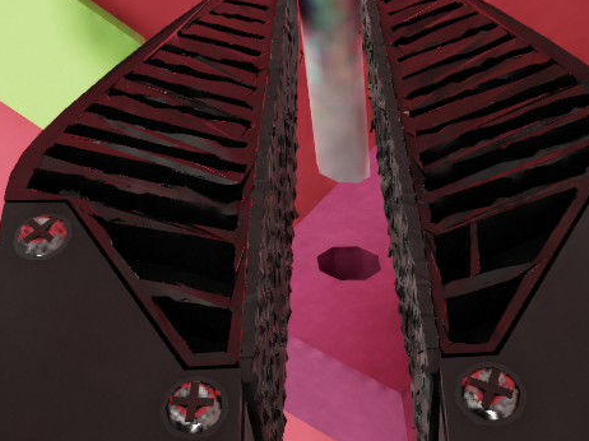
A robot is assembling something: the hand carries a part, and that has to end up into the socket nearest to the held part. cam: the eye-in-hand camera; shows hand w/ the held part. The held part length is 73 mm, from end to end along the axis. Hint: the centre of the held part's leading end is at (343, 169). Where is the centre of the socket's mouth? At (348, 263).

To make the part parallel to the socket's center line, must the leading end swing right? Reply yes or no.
Yes
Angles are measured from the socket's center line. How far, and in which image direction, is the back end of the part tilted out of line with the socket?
3.1° to the right
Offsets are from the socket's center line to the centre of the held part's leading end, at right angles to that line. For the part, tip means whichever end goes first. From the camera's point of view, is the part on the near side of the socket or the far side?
The near side.
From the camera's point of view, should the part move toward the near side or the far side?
Toward the far side.
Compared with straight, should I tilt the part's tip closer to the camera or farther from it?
Closer to the camera.
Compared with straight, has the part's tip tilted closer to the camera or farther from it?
Farther from the camera.
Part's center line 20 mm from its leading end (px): (336, 81)
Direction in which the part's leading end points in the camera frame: [0.09, 0.70, 0.71]
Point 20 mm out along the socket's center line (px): (335, 182)
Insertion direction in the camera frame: [0.15, 0.78, 0.60]
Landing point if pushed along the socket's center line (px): (361, 283)
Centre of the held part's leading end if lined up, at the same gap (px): (330, 150)
